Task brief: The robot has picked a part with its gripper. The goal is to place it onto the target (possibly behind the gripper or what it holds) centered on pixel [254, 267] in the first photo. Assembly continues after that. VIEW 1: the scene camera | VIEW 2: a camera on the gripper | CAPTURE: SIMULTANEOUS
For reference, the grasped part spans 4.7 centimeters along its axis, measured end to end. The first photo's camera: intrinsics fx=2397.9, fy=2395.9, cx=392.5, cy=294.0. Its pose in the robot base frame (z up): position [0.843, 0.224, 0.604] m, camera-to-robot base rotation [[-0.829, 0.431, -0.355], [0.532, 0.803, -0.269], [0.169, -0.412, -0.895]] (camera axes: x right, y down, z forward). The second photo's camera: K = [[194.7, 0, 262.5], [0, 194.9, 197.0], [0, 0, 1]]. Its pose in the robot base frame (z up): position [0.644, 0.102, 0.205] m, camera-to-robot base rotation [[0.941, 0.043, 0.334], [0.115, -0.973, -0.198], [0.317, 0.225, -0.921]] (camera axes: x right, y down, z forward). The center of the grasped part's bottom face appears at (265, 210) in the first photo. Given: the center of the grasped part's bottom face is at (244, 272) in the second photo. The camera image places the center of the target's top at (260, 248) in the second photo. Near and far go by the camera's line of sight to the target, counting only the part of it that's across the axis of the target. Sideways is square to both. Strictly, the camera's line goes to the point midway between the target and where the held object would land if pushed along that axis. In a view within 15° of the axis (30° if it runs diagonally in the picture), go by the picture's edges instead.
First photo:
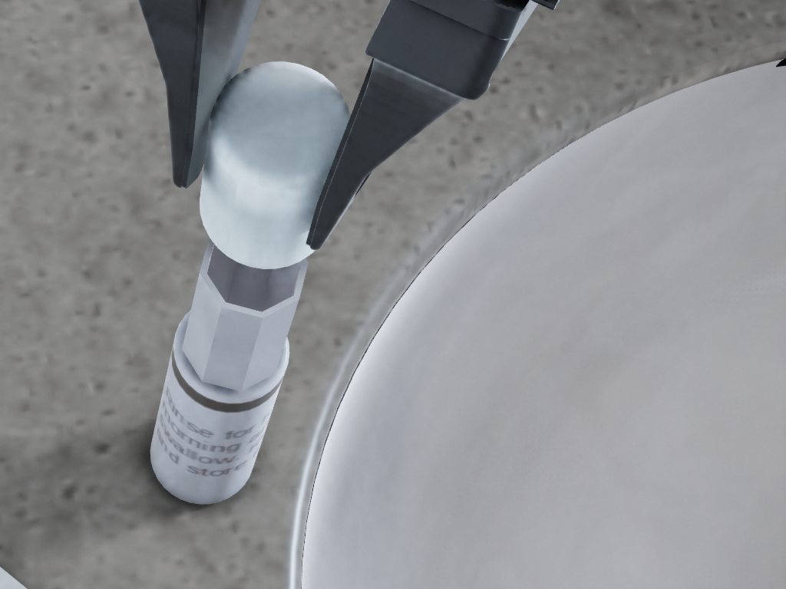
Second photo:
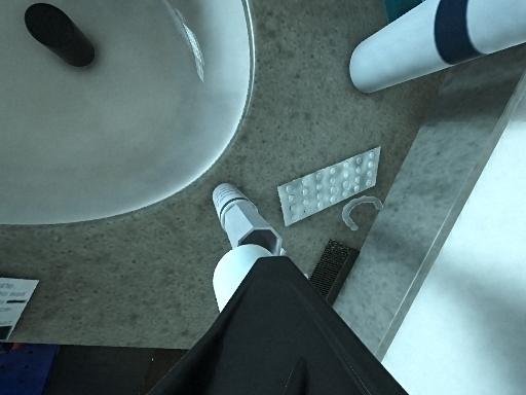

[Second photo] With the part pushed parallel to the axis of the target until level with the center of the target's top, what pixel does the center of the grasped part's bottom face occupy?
(242, 266)
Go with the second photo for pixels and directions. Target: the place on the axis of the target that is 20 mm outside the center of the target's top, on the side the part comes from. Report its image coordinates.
(275, 271)
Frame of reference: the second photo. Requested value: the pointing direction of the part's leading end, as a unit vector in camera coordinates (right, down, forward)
[-0.39, -0.20, 0.90]
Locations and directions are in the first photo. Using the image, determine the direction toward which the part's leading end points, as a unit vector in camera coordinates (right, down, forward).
[-0.12, 0.36, 0.93]
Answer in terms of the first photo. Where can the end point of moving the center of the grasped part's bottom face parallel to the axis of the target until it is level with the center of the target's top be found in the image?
(263, 219)
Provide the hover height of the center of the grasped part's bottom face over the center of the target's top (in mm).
4.4 mm
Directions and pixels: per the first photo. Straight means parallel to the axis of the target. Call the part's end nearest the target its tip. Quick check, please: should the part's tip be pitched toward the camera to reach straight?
Yes
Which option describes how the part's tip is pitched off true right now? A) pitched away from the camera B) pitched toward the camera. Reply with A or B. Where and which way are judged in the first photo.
A
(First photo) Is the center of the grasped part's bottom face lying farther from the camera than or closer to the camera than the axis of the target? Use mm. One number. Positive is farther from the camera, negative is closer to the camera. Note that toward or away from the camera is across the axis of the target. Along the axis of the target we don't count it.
12.4
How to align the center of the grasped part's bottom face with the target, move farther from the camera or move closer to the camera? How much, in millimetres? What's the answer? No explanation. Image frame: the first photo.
Closer, 12.4 mm
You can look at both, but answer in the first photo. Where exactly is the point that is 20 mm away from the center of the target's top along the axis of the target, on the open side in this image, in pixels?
(265, 228)
